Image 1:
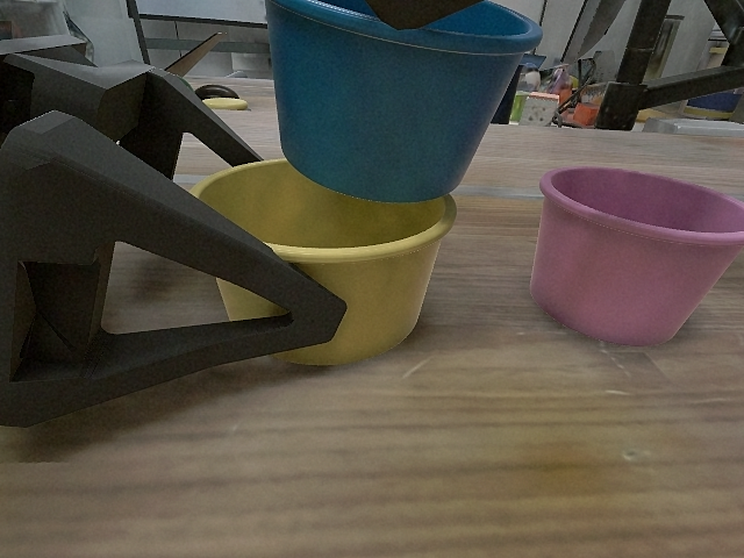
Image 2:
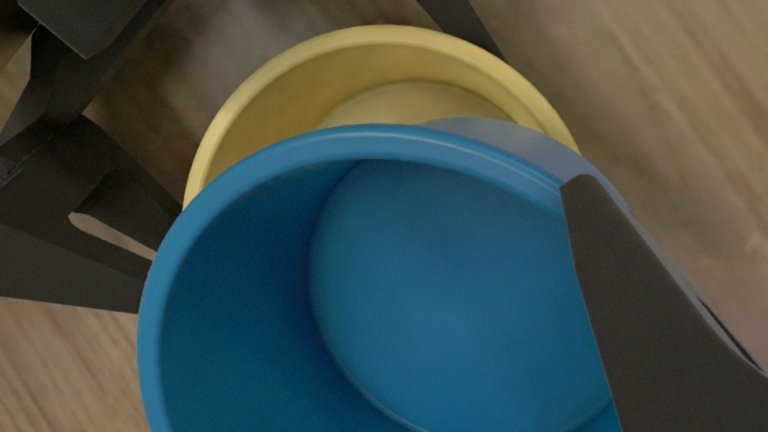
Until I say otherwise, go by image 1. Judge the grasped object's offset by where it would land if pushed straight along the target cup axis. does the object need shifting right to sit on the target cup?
no
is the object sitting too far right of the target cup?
yes
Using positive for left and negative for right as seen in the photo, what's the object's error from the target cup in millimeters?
-17 mm
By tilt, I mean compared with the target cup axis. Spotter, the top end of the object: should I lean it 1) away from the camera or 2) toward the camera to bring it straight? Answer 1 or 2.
1
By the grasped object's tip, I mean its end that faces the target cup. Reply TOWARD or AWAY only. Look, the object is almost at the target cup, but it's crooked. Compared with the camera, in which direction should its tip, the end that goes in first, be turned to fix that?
TOWARD
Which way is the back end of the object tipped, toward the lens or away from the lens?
Toward the lens
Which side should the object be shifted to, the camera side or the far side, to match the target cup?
The camera side, 14 mm.
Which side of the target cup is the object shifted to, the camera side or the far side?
The far side, 14 mm.
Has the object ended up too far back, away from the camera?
Yes
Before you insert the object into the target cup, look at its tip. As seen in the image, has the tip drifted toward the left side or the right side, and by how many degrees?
The left side, 6 degrees
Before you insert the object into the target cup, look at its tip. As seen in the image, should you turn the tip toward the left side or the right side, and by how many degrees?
The right side, 6 degrees
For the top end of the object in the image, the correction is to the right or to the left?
left
